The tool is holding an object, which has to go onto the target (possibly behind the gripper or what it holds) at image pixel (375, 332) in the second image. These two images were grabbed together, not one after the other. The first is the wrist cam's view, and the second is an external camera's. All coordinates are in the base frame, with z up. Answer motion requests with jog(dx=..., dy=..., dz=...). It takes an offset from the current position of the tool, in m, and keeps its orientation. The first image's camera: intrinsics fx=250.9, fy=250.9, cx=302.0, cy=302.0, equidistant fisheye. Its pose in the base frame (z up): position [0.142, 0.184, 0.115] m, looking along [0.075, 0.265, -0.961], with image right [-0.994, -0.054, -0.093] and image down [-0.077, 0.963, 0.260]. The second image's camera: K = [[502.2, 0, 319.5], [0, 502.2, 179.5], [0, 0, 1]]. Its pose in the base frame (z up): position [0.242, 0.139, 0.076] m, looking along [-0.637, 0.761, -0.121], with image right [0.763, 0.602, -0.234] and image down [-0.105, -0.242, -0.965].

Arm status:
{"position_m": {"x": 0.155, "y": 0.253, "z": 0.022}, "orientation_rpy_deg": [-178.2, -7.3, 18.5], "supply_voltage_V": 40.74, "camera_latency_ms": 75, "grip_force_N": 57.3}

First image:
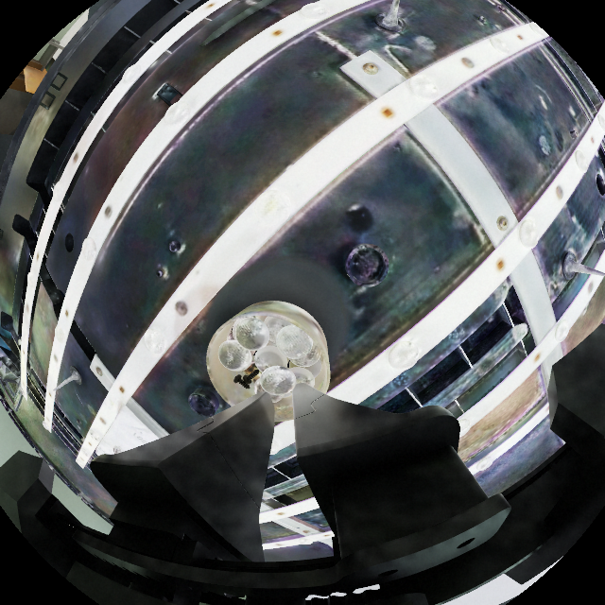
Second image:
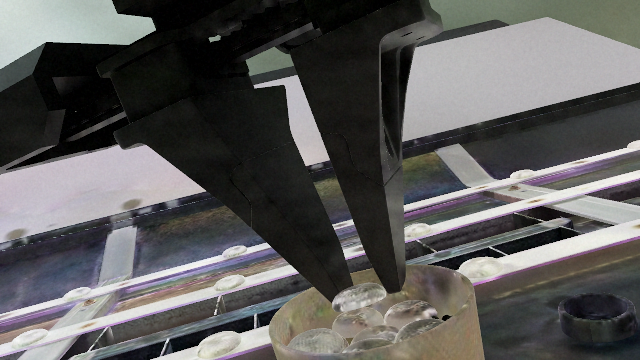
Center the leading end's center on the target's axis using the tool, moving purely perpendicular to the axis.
jog(dx=0.005, dy=-0.003, dz=0.000)
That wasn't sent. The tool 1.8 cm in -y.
jog(dx=0.000, dy=-0.018, dz=0.000)
